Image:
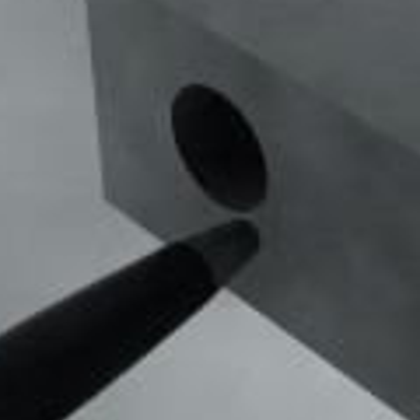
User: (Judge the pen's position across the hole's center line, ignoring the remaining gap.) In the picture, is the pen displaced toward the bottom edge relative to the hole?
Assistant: Yes
